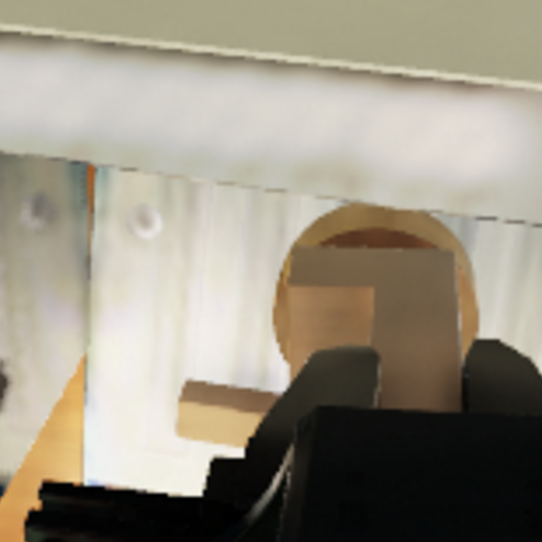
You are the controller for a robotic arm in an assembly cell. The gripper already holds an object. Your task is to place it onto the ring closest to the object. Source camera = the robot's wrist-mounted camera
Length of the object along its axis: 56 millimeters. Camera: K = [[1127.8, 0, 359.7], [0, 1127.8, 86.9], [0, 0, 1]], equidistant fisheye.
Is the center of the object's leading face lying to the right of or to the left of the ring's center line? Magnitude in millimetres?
Left, 0.6 mm
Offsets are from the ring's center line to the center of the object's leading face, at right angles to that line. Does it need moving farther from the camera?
Yes.
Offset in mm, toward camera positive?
3.5 mm
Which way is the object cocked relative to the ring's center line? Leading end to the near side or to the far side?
Near side
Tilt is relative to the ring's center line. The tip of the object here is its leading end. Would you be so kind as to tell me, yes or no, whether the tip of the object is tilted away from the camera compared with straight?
No
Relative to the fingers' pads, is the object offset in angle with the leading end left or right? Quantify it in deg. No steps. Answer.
0.0°
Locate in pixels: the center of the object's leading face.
(373, 312)
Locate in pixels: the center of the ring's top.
(375, 323)
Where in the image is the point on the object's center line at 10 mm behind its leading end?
(371, 340)
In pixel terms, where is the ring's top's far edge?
(370, 411)
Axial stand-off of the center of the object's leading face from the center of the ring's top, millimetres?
2.2 mm
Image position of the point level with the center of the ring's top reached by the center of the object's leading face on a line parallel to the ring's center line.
(373, 307)
